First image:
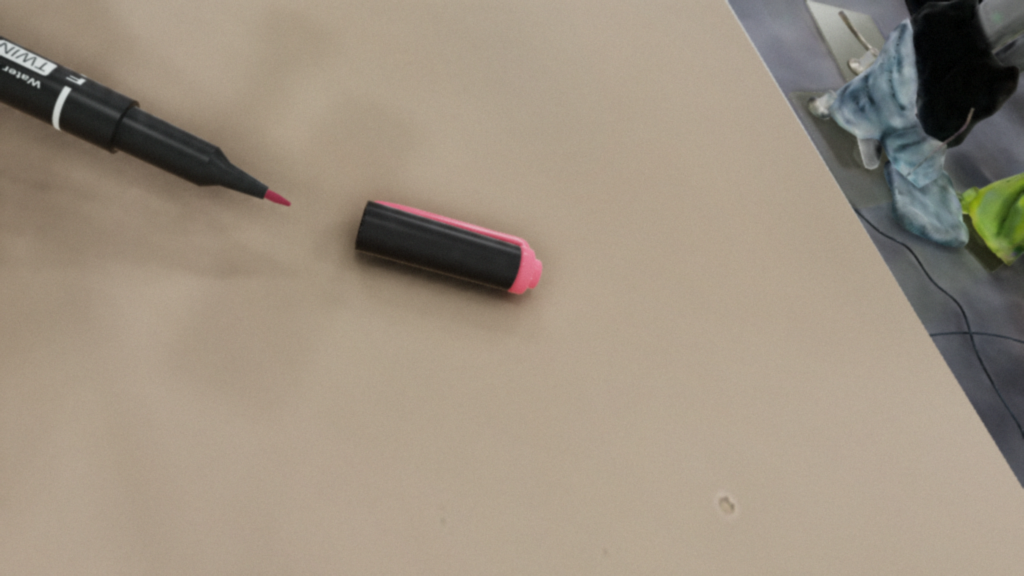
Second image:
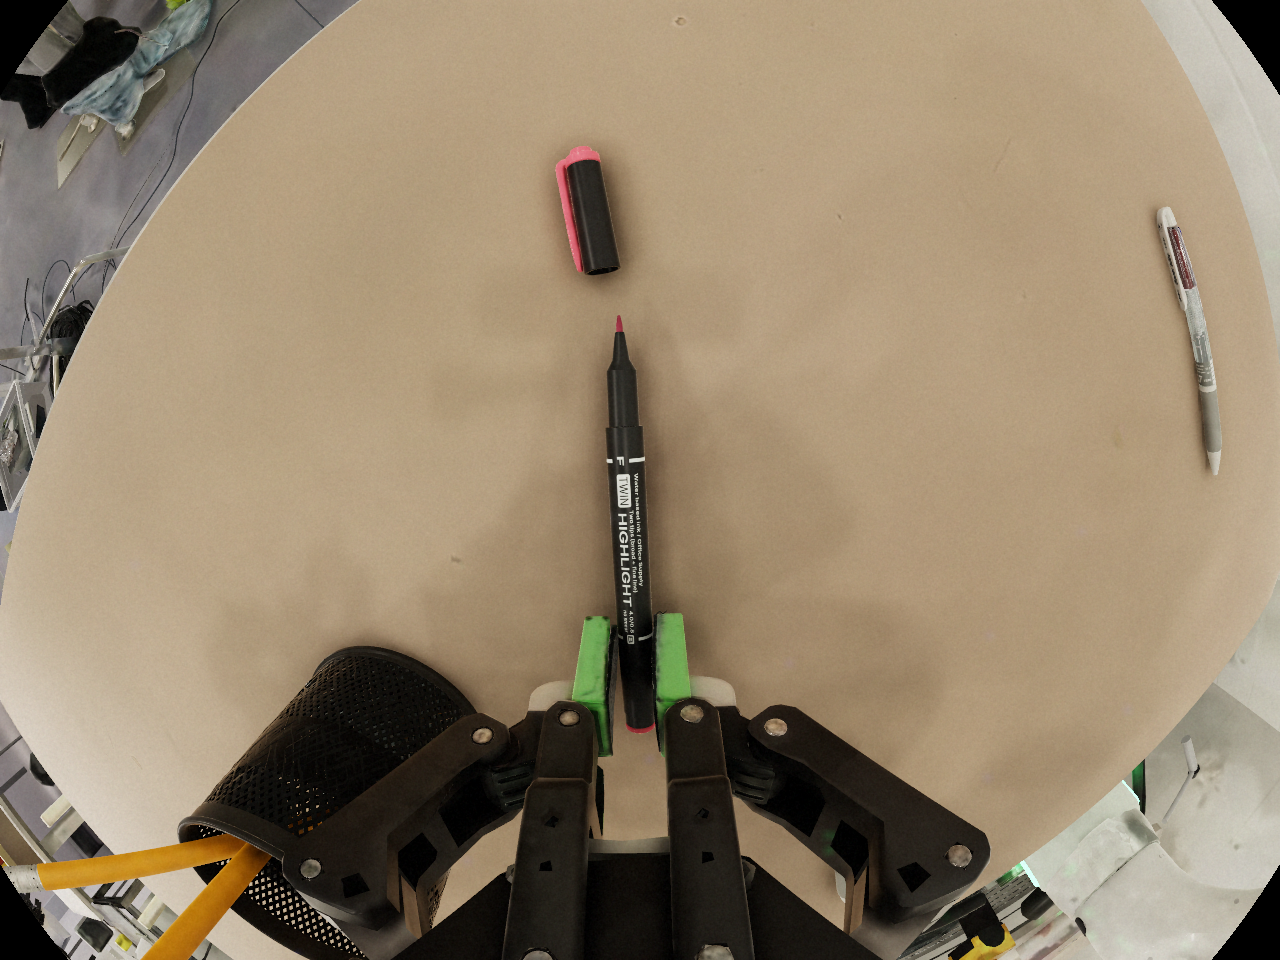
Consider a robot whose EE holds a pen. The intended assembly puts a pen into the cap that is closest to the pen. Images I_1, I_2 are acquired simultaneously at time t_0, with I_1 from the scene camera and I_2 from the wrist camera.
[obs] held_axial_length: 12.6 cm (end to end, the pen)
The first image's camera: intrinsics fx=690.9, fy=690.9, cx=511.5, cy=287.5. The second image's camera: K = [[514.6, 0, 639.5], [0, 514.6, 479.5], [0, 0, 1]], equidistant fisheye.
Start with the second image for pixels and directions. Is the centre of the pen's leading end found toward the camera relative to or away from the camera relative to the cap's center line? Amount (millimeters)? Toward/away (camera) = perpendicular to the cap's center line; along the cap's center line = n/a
toward, 3.2 mm
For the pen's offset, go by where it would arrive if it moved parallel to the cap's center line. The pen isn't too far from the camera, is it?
No, it isn't.
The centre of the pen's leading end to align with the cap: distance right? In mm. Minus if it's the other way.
-2.2
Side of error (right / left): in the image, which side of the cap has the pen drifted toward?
Right
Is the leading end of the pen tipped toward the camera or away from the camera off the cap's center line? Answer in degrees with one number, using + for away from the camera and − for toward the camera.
+6
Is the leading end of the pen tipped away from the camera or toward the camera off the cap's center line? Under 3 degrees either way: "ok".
away
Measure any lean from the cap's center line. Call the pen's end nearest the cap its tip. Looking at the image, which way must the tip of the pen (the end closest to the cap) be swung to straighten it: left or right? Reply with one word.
left
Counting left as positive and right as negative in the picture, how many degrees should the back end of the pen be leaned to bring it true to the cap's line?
-8°
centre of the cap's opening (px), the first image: [360, 224]
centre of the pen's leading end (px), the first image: [290, 205]
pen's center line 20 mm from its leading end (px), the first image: [187, 156]
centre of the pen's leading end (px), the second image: [618, 314]
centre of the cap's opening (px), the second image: [602, 270]
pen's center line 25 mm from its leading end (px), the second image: [623, 404]
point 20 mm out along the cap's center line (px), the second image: [615, 338]
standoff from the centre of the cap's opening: 13.8 mm
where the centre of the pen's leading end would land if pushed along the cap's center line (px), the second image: [610, 267]
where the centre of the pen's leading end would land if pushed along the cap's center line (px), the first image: [361, 225]
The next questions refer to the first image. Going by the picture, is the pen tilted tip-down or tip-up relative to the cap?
tip-down
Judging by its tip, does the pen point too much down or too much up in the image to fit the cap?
down
